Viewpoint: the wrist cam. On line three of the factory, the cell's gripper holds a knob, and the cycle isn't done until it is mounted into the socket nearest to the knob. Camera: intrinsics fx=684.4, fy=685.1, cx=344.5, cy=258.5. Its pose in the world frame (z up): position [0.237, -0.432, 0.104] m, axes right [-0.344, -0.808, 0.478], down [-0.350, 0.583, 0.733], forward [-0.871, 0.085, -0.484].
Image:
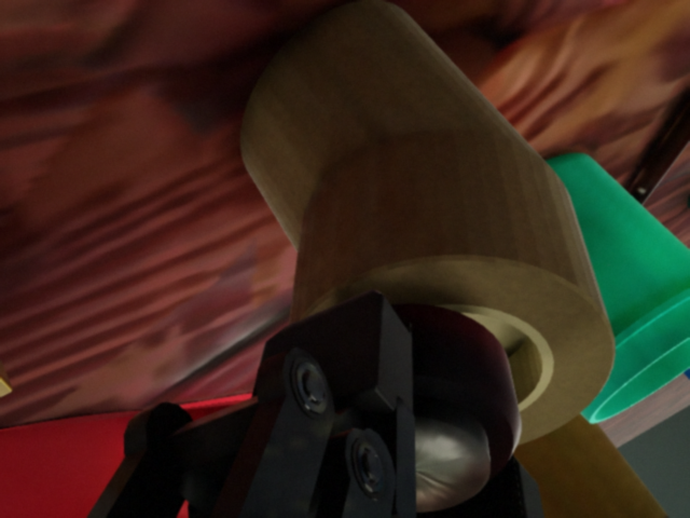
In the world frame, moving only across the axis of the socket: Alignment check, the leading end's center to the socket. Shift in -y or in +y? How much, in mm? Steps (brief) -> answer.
Move right ≈ 5.2 mm, along [-0.22, -0.85, 0.48]
Move away from the camera ≈ 9.0 mm, along [-0.89, 0.37, 0.25]
y: 5.2 × -0.85 + 9.0 × 0.37 = -1.1 mm
Answer: 1.1 mm -y
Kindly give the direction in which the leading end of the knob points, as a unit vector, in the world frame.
[-0.49, -0.38, -0.78]
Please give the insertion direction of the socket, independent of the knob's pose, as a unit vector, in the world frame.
[-0.39, -0.38, -0.84]
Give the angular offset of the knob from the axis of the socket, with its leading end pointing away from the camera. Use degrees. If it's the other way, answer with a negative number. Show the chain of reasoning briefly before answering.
If it were straight, the knob would be seen about 54° from end-on
It's seen about 48° from end-on
Its tail end leans 54 - 48 = 6° towards the camera, so its leading end points away from the camera
Answer: 6
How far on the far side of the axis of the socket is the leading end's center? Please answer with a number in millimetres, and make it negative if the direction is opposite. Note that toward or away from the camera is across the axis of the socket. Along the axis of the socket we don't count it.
-9.0
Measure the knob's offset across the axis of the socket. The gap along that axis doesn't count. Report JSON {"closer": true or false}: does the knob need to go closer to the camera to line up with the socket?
{"closer": false}
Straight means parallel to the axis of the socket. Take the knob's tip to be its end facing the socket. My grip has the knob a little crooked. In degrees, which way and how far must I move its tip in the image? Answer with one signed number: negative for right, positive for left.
3°
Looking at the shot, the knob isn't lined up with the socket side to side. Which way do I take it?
Right
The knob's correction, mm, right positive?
5.2 mm
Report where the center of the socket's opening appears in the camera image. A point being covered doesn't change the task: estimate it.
x=446, y=374
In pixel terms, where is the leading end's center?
x=413, y=373
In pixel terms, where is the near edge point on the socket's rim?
x=444, y=312
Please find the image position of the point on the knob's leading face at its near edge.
x=407, y=302
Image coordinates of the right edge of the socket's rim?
x=542, y=370
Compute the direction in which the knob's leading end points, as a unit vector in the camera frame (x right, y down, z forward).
[0.10, -0.62, 0.77]
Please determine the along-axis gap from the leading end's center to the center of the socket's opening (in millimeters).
6.0
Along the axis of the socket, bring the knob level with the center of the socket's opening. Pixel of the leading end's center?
x=411, y=341
